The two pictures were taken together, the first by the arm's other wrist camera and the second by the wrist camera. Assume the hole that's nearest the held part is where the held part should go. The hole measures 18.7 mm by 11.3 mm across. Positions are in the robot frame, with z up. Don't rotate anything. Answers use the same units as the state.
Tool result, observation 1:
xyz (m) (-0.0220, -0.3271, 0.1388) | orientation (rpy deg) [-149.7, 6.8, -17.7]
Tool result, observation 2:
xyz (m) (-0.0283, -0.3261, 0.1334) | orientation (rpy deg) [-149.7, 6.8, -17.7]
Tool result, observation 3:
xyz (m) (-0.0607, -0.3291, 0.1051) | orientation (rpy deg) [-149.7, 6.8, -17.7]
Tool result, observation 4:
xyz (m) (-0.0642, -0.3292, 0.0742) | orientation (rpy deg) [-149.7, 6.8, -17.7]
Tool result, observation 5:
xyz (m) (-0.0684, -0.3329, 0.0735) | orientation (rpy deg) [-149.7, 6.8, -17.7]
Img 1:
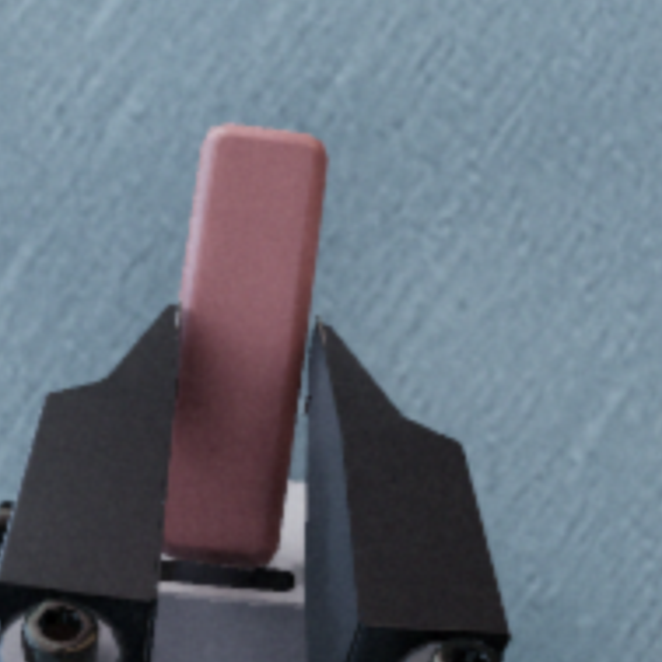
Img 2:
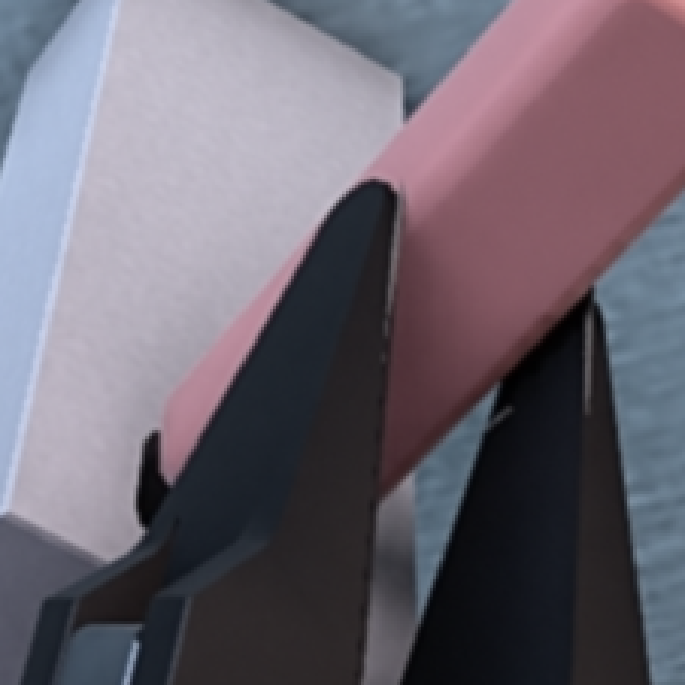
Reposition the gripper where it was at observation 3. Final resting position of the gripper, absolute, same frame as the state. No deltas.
(-0.0607, -0.3291, 0.1051)
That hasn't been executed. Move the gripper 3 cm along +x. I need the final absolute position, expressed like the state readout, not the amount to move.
(-0.0384, -0.3329, 0.0735)
